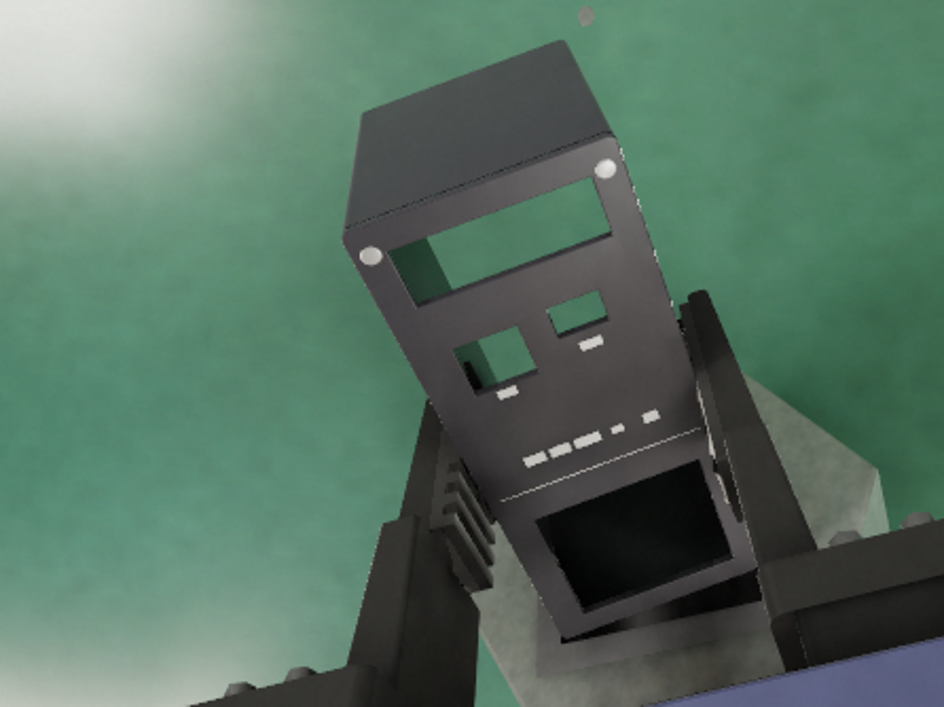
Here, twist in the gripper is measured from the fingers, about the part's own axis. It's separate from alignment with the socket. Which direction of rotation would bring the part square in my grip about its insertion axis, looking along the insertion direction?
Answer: Clockwise

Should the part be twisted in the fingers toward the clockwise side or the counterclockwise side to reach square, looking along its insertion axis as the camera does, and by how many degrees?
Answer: the clockwise side, 7 degrees

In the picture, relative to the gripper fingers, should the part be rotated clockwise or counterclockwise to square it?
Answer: It should be rotated clockwise.

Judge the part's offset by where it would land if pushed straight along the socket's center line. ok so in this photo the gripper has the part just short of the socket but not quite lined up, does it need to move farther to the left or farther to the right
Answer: farther to the right

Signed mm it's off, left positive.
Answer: 2.9 mm

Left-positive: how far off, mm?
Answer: 2.9 mm

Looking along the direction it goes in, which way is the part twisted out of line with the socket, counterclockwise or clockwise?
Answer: It's twisted 8° counterclockwise out of line.

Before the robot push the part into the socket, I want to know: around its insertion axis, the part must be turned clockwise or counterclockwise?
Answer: Clockwise

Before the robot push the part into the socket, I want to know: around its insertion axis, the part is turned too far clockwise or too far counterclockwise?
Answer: Too far counterclockwise
